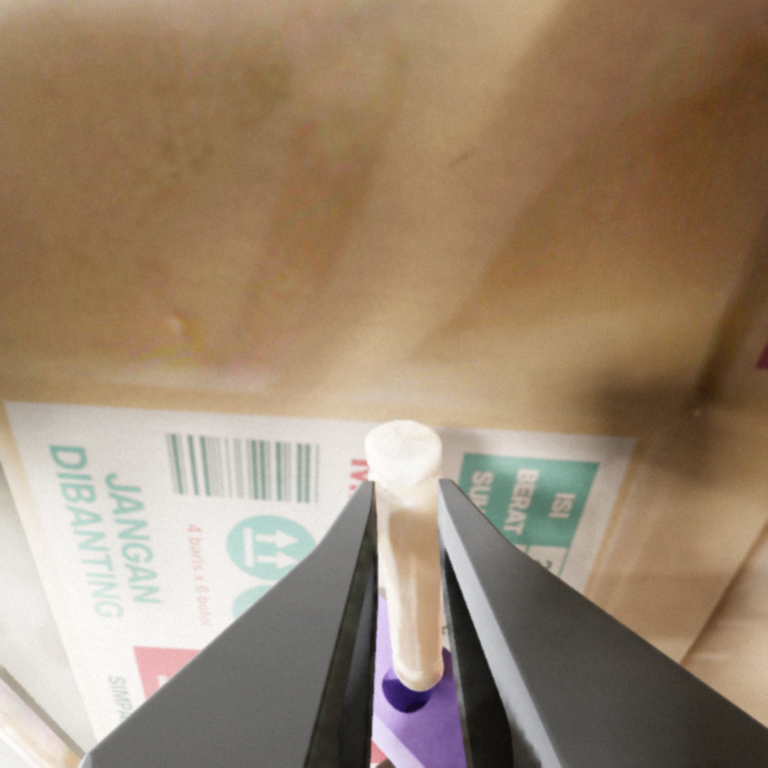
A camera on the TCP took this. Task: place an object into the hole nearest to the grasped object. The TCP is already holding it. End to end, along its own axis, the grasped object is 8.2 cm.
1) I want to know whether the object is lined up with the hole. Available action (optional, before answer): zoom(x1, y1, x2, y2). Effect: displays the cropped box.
zoom(290, 510, 520, 740)
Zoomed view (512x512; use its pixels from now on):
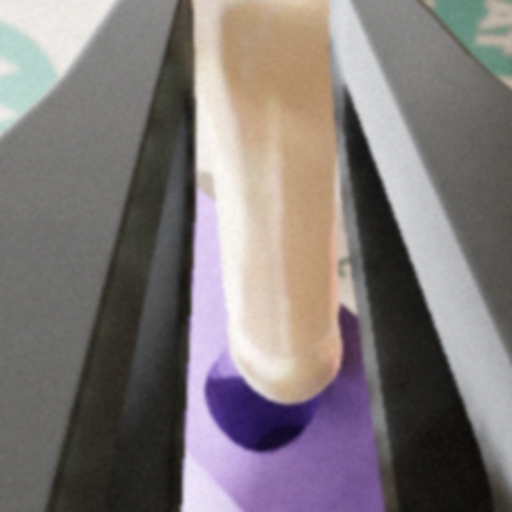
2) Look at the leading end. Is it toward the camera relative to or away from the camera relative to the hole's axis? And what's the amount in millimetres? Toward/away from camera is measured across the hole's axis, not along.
Away, 3.0 mm
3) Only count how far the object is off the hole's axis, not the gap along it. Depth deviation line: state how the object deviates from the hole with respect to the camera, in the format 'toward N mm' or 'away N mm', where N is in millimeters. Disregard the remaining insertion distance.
away 3.0 mm
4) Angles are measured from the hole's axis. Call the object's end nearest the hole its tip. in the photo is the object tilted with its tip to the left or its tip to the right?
left
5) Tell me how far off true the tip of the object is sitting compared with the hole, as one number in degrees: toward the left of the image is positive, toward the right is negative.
8°
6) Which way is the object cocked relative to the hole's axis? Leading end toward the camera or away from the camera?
Away
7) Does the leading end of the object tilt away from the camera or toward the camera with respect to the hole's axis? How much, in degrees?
Away, 2°
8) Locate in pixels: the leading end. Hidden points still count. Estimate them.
[285, 349]
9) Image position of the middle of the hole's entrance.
[262, 389]
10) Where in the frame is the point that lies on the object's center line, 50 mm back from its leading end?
[266, 78]
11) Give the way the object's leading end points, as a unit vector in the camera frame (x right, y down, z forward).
[0.07, 0.87, 0.49]
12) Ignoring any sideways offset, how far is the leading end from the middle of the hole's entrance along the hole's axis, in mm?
1.5 mm
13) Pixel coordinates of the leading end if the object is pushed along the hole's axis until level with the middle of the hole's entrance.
[287, 355]
